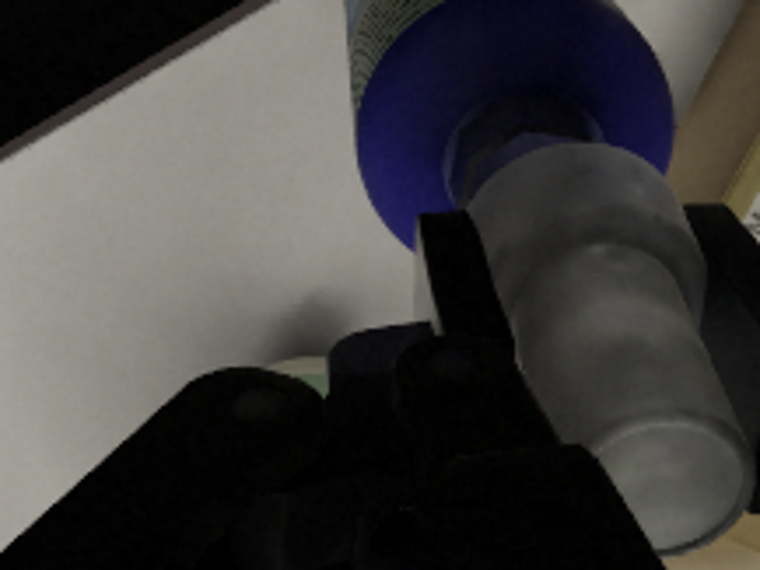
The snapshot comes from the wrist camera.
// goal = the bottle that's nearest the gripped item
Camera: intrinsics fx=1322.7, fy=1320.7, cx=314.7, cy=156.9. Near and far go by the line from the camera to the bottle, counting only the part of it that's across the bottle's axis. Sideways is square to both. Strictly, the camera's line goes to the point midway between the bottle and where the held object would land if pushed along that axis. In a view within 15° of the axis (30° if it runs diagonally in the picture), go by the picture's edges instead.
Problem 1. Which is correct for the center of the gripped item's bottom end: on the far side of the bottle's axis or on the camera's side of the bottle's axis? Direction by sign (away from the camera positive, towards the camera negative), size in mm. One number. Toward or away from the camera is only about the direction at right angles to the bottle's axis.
-2.7
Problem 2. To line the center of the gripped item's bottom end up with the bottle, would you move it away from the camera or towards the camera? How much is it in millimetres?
Away, 2.7 mm
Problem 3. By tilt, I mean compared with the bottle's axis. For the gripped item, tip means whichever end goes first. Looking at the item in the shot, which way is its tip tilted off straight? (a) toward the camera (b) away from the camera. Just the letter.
a
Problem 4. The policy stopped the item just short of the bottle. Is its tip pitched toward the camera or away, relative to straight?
Its tip is pitched toward the camera.
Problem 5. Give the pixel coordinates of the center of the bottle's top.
[538, 197]
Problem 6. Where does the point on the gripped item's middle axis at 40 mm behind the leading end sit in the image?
[646, 452]
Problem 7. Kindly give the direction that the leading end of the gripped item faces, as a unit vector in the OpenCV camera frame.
[-0.02, -0.48, 0.88]
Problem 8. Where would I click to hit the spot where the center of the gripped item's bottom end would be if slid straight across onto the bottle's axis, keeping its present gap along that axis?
[565, 262]
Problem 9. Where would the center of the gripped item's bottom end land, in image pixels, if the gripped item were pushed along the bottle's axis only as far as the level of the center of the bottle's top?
[541, 177]
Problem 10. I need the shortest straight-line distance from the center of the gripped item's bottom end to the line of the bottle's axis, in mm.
3.1 mm
